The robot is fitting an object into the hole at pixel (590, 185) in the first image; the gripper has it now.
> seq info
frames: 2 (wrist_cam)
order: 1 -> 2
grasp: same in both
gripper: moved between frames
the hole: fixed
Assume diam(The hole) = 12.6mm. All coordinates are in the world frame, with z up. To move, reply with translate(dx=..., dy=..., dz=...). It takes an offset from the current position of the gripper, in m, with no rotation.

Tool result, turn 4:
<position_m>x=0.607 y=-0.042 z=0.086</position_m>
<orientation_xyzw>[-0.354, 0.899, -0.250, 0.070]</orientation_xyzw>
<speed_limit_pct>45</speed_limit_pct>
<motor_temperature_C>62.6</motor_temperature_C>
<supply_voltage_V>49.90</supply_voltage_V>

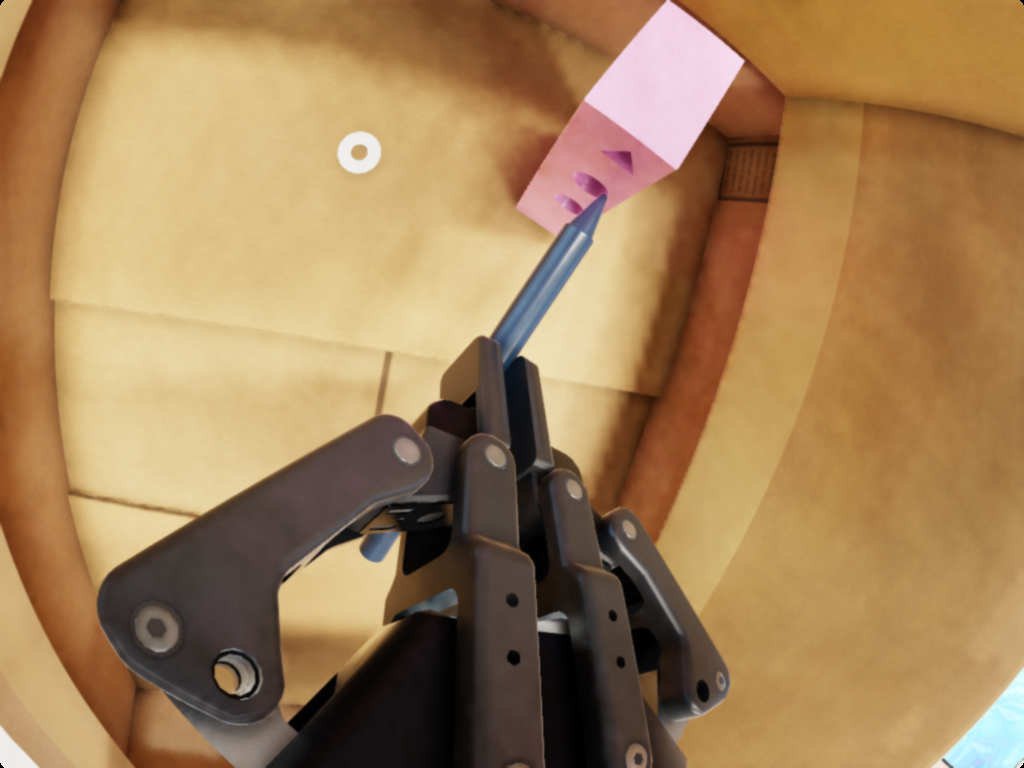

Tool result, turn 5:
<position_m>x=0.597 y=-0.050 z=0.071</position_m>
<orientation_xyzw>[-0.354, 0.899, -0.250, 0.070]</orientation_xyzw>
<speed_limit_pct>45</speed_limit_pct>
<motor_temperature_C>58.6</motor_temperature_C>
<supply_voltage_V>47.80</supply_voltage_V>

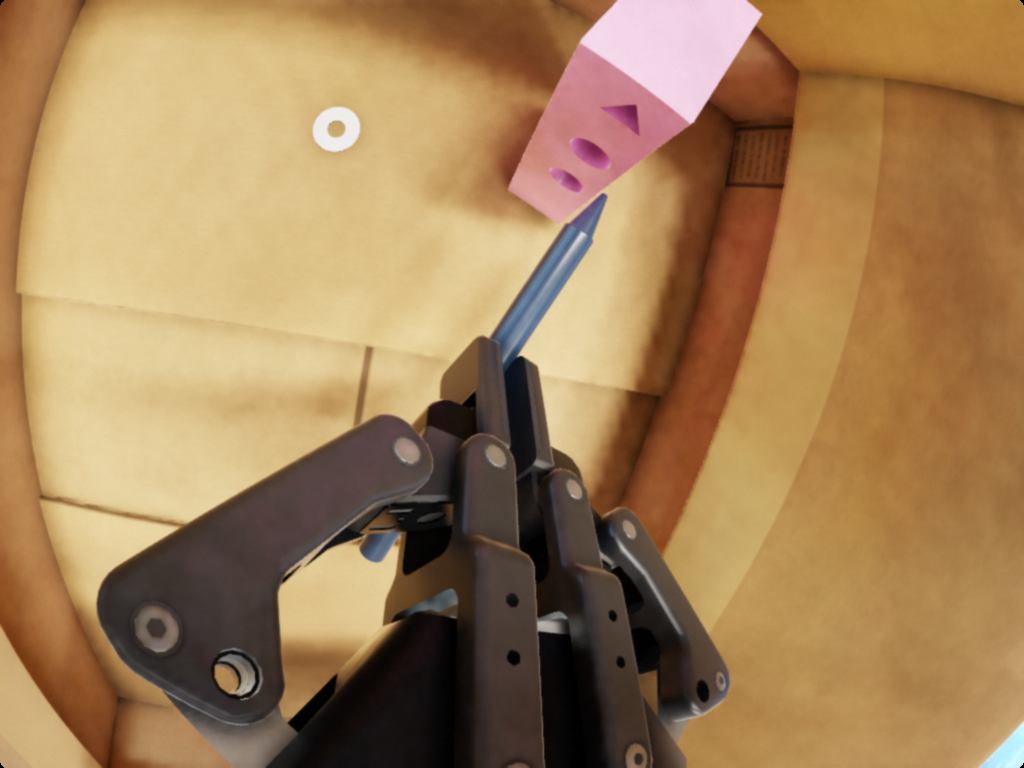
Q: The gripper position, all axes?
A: x=0.597 y=-0.050 z=0.071
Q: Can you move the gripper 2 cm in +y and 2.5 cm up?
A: translate(dx=0.000, dy=0.020, dz=0.025)
